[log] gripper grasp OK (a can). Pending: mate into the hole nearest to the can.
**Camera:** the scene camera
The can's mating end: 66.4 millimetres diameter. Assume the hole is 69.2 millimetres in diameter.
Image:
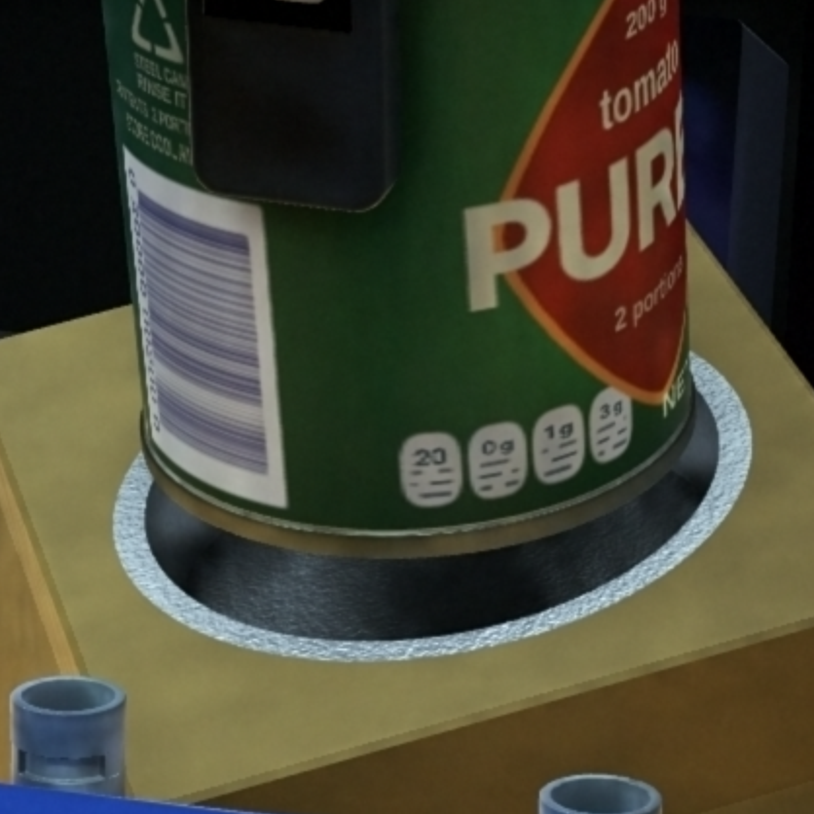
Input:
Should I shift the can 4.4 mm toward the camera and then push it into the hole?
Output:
Not yet. Swing the can's rear end 6° left and 3° toward the camera, pivoting on its leading end. Then make that move, and push it straight in.

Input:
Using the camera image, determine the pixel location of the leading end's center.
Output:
[418, 422]

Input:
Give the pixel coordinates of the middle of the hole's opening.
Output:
[429, 473]

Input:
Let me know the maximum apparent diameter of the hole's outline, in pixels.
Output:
580

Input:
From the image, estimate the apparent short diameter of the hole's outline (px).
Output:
305

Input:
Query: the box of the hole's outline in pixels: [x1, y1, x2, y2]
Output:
[144, 323, 718, 641]

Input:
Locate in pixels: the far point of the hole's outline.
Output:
[404, 332]

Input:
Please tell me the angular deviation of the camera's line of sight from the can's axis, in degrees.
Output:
62

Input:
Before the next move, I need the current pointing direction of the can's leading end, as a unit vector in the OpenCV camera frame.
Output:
[0.07, 0.89, 0.46]

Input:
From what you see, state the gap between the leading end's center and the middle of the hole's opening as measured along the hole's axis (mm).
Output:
4.6

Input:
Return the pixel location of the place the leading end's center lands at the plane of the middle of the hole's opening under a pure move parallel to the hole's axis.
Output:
[424, 455]
